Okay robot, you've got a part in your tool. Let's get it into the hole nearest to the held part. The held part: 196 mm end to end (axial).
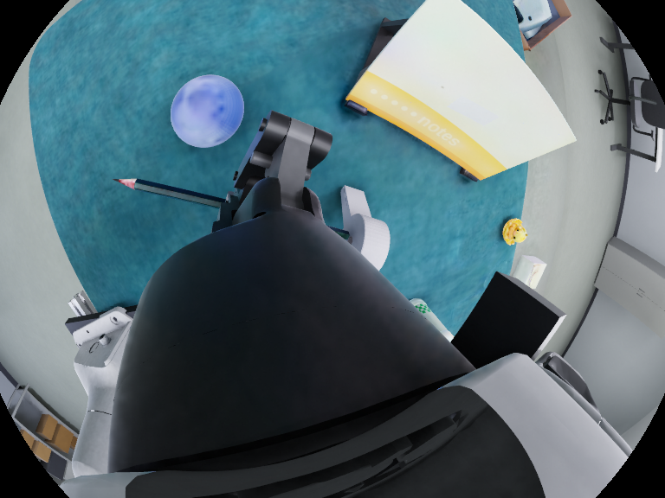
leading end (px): (347, 235)
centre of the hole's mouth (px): (349, 242)
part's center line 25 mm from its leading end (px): (322, 229)
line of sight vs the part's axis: 57.4°
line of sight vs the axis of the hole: 65.8°

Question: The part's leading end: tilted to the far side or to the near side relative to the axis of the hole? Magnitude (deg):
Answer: 9.4° to the far side

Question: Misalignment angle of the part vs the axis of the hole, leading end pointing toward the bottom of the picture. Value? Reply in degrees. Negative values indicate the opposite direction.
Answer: 0.0
